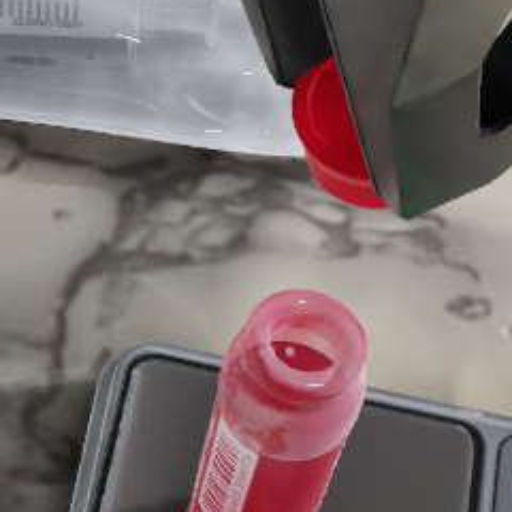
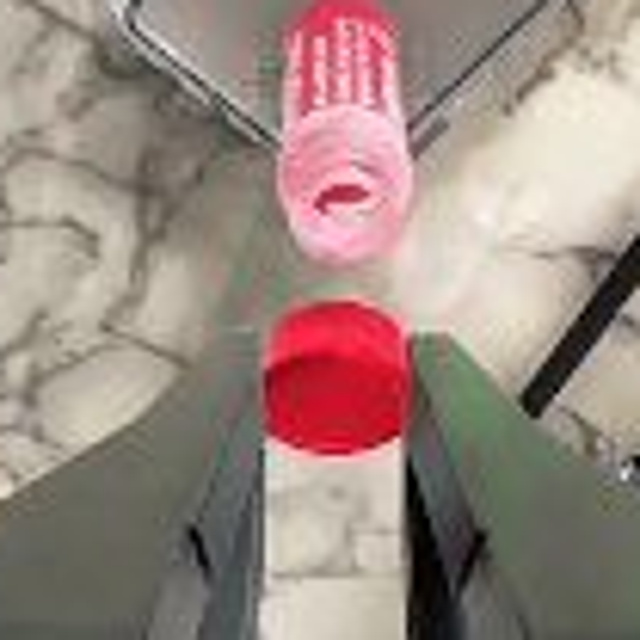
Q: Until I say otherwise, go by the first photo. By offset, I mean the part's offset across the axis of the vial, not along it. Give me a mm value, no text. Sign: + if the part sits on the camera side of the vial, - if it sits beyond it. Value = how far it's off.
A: -3.6

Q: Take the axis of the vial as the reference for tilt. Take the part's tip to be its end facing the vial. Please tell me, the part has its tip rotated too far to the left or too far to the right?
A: Too far to the right.

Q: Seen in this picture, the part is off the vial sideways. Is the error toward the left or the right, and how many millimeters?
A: Toward the right, 1.0 mm

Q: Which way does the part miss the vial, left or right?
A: right

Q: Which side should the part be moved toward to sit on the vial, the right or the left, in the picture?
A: left

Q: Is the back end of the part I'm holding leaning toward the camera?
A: Yes.

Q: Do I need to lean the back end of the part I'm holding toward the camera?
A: No.

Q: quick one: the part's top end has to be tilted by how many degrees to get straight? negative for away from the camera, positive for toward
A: -10°
